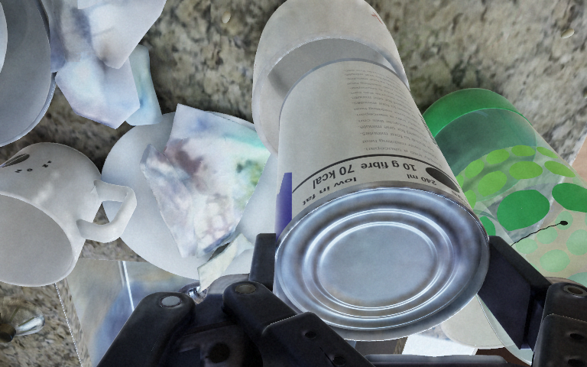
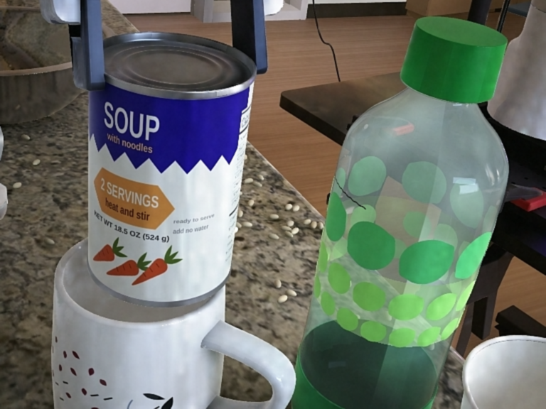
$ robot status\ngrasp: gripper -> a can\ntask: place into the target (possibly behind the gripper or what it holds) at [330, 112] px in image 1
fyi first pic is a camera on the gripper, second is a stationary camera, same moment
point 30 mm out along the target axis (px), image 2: (143, 223)
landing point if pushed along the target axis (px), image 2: (160, 271)
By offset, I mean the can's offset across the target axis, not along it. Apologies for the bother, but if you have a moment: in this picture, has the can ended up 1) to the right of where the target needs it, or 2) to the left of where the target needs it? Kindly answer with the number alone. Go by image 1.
1
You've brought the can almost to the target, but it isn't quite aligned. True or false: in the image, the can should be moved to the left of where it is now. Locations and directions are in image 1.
True
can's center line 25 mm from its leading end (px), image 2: (163, 222)
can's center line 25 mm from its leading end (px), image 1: (351, 147)
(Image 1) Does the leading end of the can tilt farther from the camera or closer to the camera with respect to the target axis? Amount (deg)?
1 degree closer
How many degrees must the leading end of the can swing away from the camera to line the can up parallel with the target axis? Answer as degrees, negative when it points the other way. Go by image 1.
1
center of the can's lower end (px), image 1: (346, 124)
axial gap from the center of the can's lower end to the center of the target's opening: 0.63 cm
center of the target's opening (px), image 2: (141, 271)
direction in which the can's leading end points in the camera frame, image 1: [0.00, -0.57, 0.82]
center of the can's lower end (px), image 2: (160, 262)
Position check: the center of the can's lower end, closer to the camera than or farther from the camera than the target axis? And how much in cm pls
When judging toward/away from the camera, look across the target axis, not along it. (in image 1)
0.60 cm farther
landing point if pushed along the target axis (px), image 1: (345, 119)
